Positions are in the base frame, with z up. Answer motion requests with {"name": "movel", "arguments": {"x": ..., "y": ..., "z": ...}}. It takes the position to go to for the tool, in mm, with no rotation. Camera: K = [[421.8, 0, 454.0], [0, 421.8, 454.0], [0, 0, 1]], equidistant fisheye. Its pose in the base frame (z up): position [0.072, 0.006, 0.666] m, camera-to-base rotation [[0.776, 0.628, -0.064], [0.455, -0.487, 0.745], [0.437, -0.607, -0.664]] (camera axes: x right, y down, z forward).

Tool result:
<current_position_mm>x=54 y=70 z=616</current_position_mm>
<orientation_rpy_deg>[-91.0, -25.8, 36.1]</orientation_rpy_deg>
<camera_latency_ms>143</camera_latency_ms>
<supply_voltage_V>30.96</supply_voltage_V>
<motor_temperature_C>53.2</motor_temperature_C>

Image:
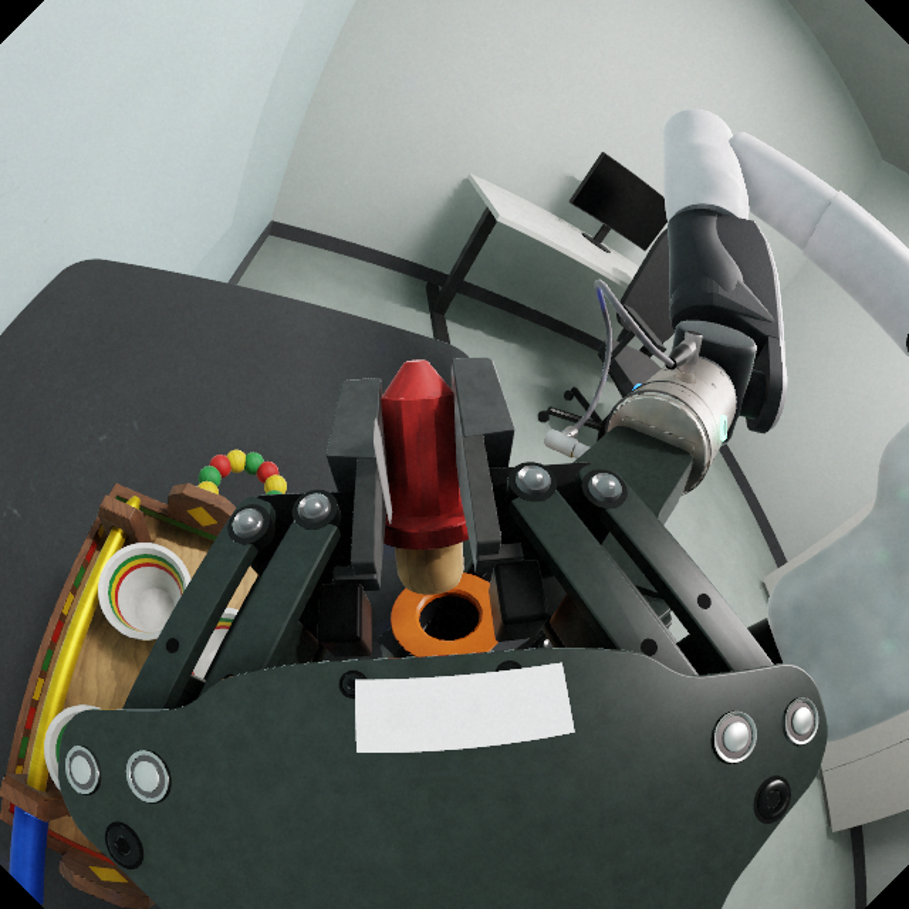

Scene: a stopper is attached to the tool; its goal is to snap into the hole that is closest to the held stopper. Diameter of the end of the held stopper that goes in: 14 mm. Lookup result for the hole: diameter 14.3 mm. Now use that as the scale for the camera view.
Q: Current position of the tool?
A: x=54 y=70 z=616
